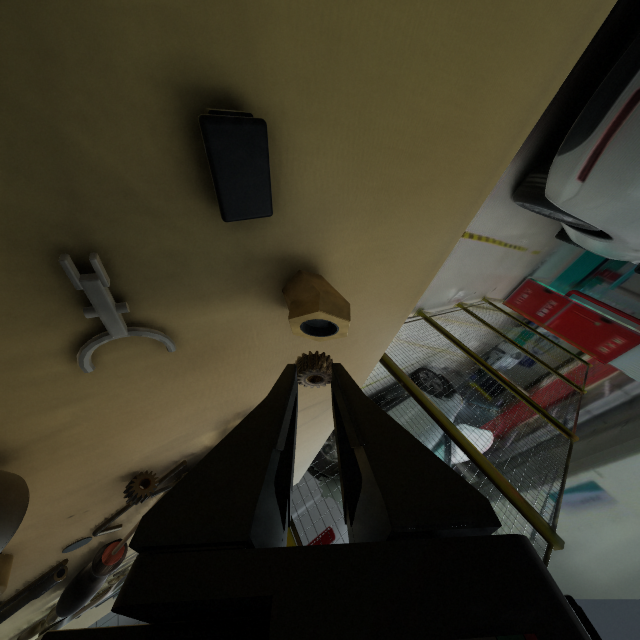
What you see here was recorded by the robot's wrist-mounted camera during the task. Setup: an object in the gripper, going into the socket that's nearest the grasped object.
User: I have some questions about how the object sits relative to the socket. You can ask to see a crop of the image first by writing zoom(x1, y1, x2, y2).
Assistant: zoom(260, 280, 360, 380)
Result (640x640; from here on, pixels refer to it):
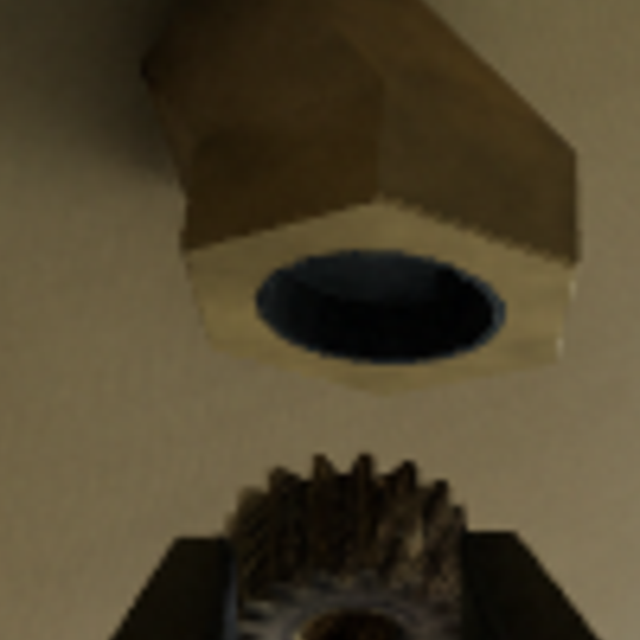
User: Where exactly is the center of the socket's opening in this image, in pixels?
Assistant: (380, 312)
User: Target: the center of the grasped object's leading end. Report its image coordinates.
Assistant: (346, 524)
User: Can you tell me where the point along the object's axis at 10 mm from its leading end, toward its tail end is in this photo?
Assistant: (348, 627)
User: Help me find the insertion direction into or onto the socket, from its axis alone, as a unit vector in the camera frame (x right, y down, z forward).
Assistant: [0.05, -0.87, 0.49]
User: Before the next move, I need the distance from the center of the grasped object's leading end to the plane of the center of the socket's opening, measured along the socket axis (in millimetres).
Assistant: 21.2 mm
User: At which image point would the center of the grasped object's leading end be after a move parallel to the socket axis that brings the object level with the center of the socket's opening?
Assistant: (361, 309)
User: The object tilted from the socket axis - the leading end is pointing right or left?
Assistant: Left
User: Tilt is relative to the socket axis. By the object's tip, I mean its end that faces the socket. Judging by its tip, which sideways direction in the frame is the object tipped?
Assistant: Left
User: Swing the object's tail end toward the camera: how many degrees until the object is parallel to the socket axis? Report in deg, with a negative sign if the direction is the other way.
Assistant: -16
